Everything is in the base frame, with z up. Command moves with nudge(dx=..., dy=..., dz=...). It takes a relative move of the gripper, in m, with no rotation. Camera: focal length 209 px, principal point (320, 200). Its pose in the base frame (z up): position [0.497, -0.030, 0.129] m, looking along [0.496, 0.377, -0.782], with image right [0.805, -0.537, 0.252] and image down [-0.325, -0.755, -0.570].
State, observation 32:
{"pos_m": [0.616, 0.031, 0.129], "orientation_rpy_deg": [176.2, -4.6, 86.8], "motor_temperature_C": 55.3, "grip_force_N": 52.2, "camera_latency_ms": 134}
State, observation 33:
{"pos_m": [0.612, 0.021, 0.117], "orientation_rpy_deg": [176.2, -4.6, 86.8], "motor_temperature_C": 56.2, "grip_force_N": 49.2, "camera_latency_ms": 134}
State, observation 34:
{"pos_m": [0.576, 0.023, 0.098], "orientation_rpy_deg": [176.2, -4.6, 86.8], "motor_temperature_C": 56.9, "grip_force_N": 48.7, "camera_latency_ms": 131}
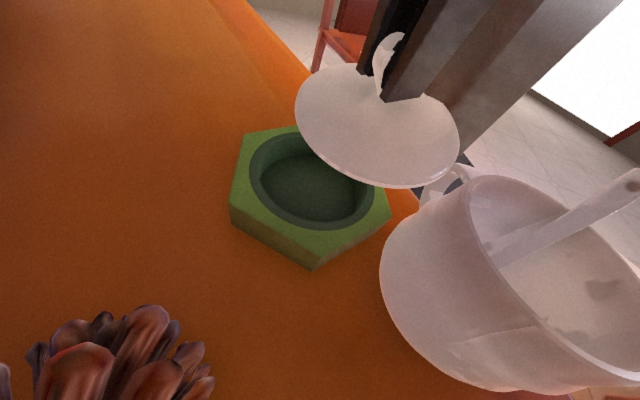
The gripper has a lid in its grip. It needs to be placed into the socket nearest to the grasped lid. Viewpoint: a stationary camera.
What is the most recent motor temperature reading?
56.9 C

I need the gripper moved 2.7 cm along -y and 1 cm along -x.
nudge(dx=-0.010, dy=-0.027, dz=0.000)

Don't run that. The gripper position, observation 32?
[0.616, 0.031, 0.129]

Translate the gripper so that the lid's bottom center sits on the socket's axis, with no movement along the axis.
nudge(dx=-0.006, dy=0.020, dz=0.000)
